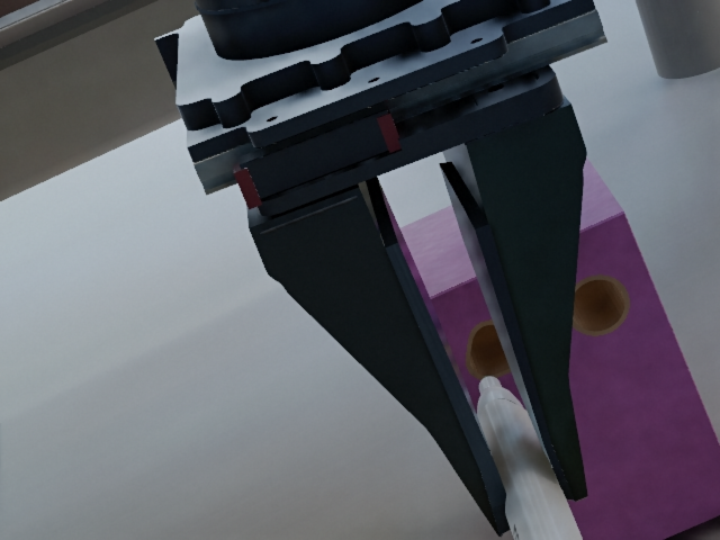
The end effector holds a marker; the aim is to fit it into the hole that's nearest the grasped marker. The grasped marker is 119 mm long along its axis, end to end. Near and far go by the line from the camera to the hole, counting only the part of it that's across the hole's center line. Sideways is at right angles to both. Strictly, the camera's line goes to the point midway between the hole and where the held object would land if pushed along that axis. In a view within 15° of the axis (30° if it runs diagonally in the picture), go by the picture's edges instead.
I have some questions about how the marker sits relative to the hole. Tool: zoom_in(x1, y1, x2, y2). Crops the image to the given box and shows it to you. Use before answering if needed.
zoom_in(390, 290, 570, 470)
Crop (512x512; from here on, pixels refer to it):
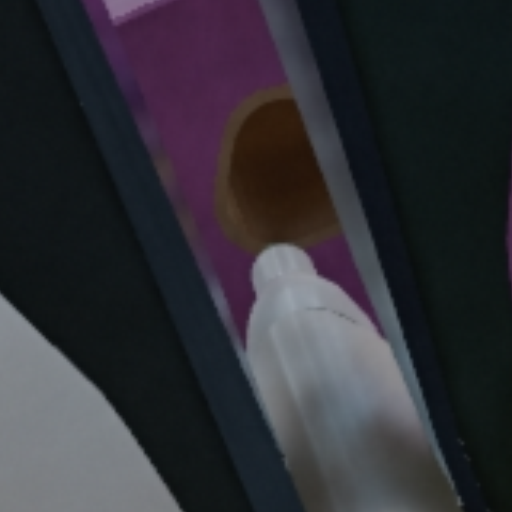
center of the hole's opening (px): [297, 172]
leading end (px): [273, 248]
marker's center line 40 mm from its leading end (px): [355, 466]
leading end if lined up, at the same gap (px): [323, 238]
